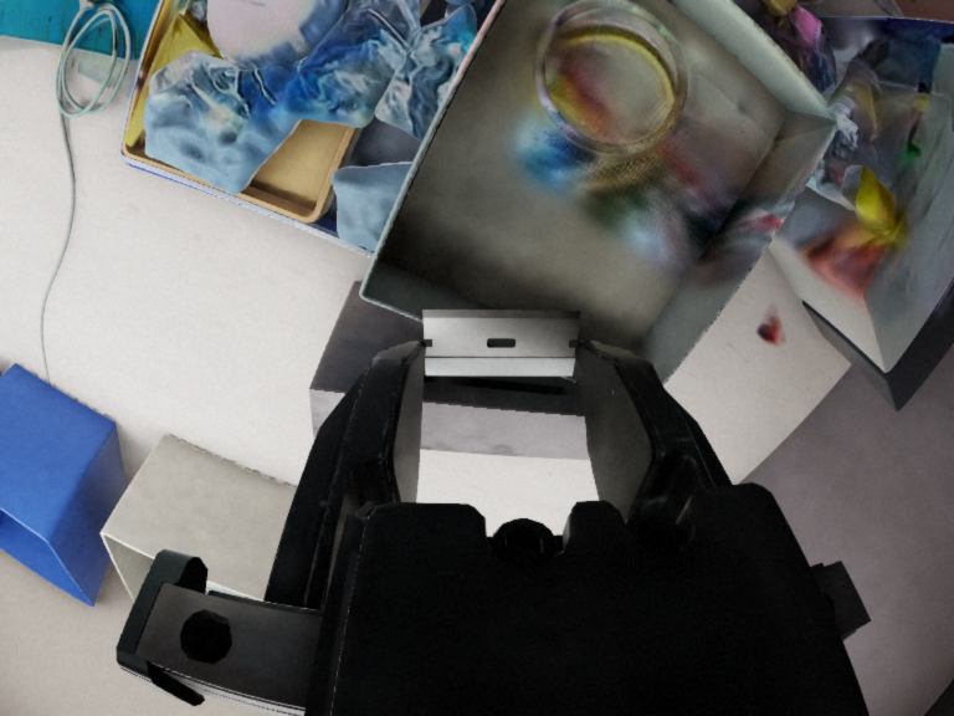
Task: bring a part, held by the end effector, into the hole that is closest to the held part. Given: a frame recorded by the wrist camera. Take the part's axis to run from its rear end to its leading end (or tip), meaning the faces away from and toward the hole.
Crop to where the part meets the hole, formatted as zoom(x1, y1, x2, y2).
zoom(320, 230, 620, 530)
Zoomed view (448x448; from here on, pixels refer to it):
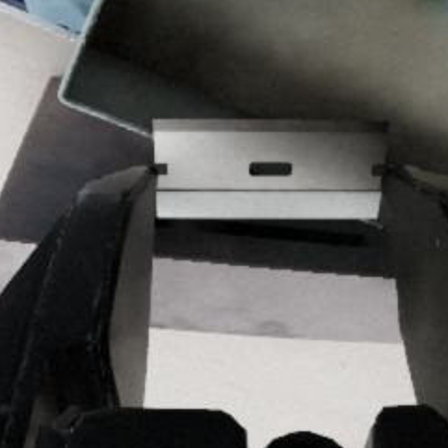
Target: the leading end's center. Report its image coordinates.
(268, 218)
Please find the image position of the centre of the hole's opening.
(263, 231)
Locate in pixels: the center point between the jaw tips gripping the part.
(270, 174)
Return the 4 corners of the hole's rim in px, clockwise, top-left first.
(153, 213), (364, 234), (369, 248), (152, 226)
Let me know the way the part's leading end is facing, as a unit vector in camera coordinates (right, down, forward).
[-0.01, 0.84, 0.55]
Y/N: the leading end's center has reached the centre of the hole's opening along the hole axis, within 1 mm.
No
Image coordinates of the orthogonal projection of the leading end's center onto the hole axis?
(271, 201)
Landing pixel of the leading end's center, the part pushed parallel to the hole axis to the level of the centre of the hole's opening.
(260, 248)
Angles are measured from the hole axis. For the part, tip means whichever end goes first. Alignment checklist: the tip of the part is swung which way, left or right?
right
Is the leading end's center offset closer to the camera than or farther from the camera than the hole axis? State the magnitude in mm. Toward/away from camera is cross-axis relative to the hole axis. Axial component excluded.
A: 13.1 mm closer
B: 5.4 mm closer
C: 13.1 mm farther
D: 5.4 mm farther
B
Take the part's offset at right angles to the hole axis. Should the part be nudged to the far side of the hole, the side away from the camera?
Yes
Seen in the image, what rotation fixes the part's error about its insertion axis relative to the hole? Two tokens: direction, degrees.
anticlockwise 3
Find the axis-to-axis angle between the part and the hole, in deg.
10
